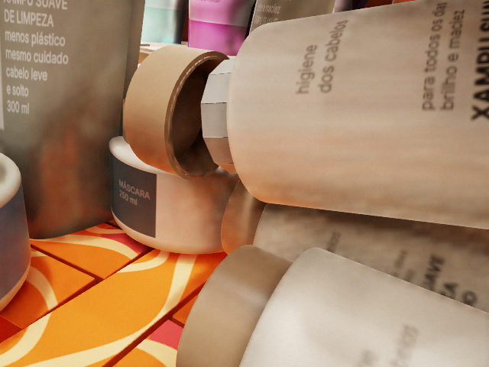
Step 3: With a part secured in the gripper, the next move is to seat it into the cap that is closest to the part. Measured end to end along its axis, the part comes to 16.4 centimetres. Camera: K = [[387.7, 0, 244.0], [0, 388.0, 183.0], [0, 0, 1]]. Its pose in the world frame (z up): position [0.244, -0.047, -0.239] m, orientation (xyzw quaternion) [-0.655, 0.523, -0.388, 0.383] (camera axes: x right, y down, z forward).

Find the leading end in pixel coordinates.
(234, 117)
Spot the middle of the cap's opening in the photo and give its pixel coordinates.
(209, 119)
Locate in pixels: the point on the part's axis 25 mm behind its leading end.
(299, 116)
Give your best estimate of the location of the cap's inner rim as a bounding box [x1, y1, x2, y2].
[171, 59, 240, 174]
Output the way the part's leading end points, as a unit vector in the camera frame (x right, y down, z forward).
[-0.85, -0.08, 0.52]
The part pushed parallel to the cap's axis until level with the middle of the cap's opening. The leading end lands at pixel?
(220, 113)
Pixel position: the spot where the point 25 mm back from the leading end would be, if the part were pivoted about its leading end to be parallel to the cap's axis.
(298, 133)
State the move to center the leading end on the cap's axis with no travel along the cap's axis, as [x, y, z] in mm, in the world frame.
[-5.8, 2.4, -1.0]
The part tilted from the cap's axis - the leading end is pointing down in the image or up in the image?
Down
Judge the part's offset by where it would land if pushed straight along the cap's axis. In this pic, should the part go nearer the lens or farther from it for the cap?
Nearer
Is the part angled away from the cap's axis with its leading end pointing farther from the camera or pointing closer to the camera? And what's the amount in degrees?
4° farther
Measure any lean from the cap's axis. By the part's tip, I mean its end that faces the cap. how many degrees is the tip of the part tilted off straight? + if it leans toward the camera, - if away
-4°
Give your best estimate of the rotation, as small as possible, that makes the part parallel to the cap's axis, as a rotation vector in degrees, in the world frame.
[12, -5, 0]
